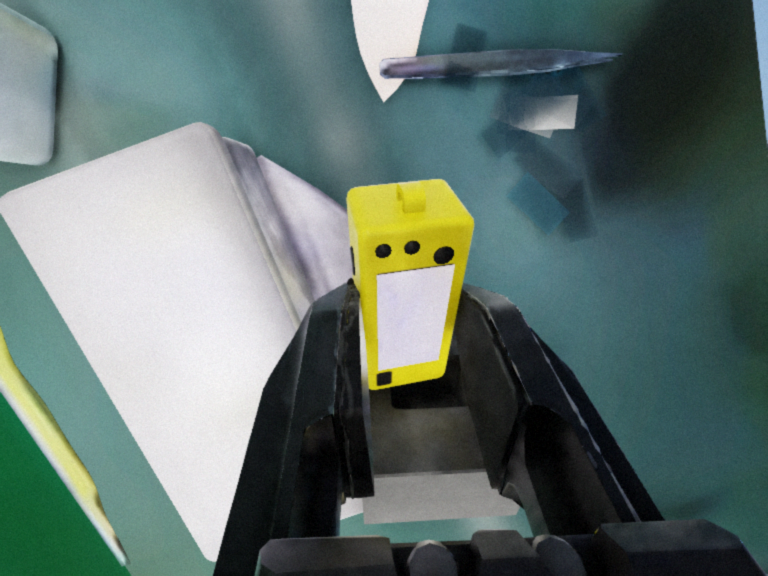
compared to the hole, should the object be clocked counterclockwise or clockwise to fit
clockwise
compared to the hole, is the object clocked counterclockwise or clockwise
counterclockwise
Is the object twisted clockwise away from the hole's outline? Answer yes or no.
No
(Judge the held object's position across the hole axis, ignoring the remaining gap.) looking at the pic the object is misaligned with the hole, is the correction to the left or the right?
to the right
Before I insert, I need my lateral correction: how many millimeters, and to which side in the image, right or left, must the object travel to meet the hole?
11.0 mm, right
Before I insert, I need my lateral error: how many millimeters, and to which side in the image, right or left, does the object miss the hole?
11.0 mm, left
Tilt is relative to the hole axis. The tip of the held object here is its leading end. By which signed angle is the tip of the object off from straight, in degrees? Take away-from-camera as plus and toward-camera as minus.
+7°
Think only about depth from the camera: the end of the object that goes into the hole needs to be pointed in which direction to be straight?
Toward the camera
